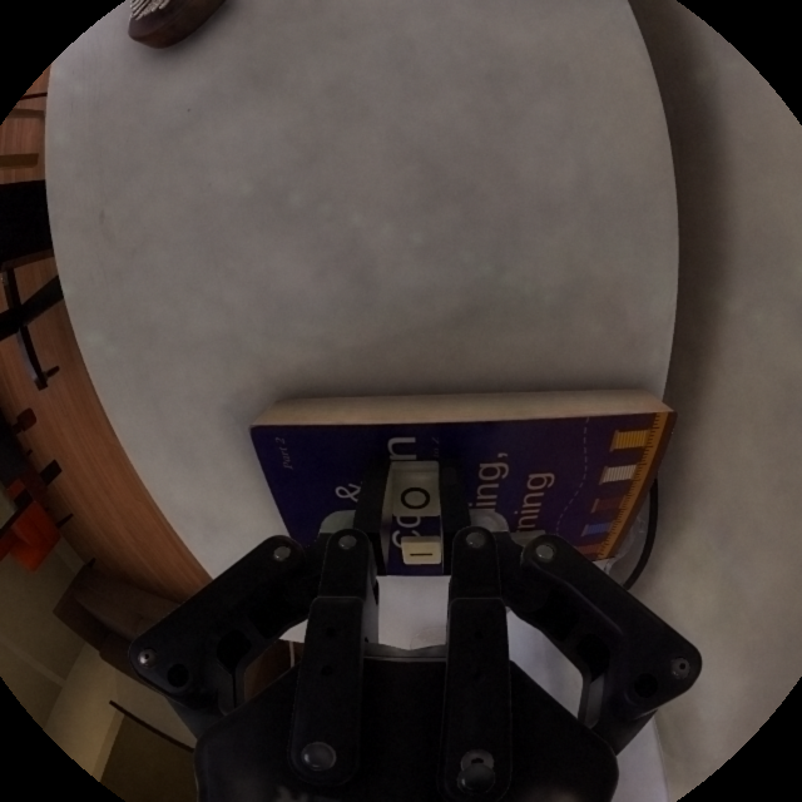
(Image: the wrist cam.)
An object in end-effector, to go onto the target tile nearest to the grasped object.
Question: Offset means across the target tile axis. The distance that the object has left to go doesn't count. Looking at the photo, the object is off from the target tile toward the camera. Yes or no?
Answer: No
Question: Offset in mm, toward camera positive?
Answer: -2 mm
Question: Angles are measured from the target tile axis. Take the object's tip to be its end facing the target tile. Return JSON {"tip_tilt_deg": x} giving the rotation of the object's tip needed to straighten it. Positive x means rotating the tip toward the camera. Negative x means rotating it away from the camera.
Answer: {"tip_tilt_deg": 10}
